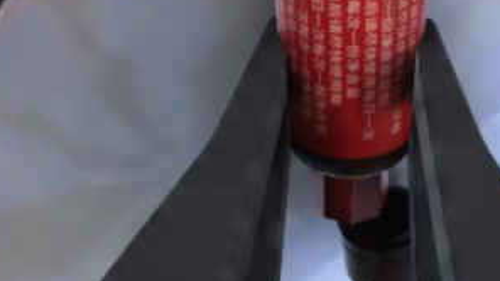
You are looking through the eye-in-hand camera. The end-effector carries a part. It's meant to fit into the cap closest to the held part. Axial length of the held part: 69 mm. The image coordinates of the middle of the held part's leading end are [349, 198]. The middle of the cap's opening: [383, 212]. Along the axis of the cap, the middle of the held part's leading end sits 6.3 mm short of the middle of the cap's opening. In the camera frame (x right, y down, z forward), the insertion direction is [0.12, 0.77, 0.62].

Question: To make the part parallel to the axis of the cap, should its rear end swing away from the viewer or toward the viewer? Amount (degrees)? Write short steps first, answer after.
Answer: If it were straight, the part would be seen about 48° from end-on
It's seen about 48° from end-on
Its rear end leans 48 - 48 = 0°
=> 0 degrees
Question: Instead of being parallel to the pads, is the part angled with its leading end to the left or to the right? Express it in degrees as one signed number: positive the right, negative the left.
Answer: 0
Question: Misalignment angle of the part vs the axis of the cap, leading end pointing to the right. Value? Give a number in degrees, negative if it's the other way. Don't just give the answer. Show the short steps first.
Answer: Leading end at [349, 198]
30 mm back along its center line: [350, 73]
If it were straight, that would be at [331, 75]
The difference has a component of 19.7 px to the right
At about 5.58 px/mm, that's 19.7 / 5.58 = 3.5 mm
Its rear end leans asin(3.5 / 30) = 7° that way, so its leading end points to the left
=> -7
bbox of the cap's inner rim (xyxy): [348, 189, 418, 238]
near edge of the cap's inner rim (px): [387, 238]
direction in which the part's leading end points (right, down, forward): [0.01, 0.79, 0.62]
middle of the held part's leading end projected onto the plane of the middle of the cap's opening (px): [352, 220]
